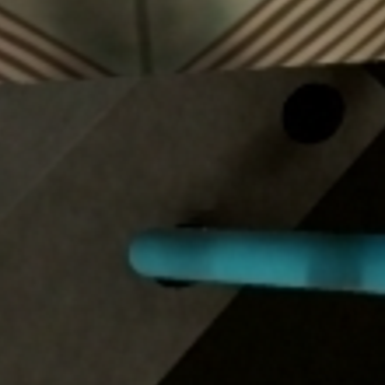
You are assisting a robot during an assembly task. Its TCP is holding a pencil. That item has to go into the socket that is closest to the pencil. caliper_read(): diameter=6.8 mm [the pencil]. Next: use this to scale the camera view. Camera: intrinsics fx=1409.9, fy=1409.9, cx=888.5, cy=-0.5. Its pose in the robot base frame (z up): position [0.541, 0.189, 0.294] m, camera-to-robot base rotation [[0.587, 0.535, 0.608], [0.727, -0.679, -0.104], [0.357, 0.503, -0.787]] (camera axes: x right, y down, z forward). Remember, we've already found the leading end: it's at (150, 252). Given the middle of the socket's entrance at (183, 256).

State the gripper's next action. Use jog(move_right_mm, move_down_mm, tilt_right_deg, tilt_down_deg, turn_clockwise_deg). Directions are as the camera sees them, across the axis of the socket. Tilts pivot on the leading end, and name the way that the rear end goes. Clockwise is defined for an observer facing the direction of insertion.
jog(4.8, 2.6, -12, 11, 0)

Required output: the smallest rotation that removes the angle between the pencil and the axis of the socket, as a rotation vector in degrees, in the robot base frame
[16, -2, 0]

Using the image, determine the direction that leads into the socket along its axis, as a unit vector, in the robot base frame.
[-0.06, -0.48, -0.88]

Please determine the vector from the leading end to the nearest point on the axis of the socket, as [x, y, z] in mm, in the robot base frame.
[5.4, 0.9, -0.9]
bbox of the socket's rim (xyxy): [147, 223, 218, 288]
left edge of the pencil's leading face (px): (125, 258)
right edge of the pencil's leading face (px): (173, 245)
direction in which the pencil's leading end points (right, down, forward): [-0.82, 0.08, 0.57]
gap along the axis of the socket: 2.0 mm
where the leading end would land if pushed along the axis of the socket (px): (145, 248)
